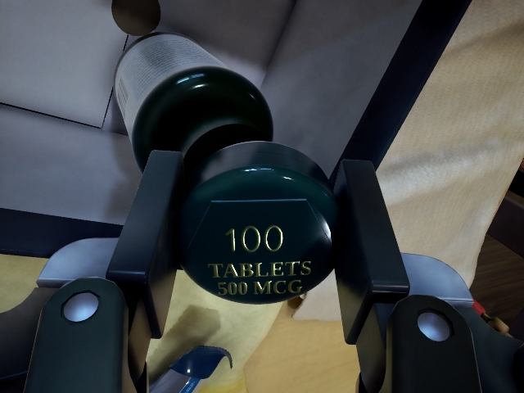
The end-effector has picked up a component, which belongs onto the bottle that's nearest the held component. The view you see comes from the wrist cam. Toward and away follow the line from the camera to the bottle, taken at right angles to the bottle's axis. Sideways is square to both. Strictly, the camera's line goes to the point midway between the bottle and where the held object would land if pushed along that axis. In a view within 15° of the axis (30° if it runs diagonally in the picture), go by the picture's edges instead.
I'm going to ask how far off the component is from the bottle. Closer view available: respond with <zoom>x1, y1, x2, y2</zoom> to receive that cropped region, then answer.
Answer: <zoom>100, 80, 360, 340</zoom>
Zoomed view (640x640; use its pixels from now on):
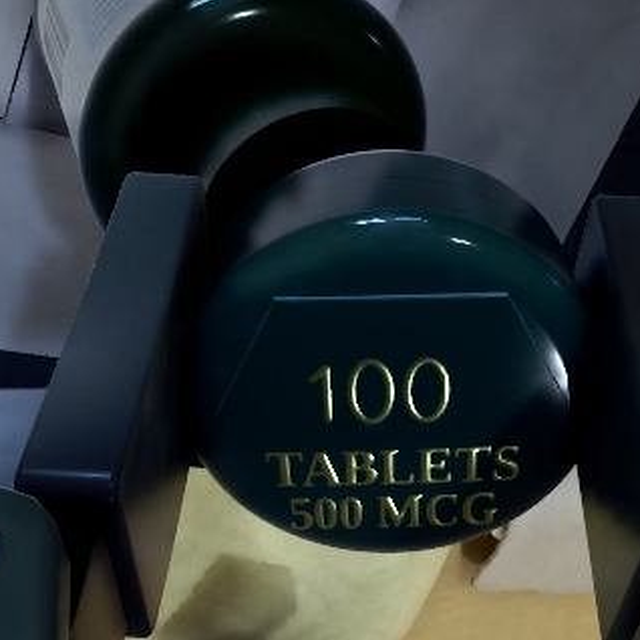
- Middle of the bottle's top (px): (320, 227)
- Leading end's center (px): (389, 318)
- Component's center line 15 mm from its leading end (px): (392, 410)
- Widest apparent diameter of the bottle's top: 251 px
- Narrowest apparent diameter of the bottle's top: 211 px
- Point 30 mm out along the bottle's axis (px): (419, 363)
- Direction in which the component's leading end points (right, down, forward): [-0.03, -0.53, 0.85]
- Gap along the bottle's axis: 21.1 mm
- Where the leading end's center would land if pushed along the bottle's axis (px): (324, 229)
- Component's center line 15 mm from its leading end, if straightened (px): (450, 402)

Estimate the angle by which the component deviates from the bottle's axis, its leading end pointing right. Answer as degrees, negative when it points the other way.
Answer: 18

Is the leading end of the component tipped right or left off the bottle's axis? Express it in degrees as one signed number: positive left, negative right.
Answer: -18

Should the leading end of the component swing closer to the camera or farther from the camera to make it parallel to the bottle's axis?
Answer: Closer

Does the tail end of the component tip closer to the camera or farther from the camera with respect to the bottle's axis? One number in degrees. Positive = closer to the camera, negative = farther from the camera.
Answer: 10

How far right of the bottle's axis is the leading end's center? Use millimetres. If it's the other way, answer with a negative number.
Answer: 0.2

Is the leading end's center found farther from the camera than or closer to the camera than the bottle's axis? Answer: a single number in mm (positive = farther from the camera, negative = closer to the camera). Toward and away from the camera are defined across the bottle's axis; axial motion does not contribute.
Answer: 0.6

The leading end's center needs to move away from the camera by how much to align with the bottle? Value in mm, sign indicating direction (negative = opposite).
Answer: -0.6
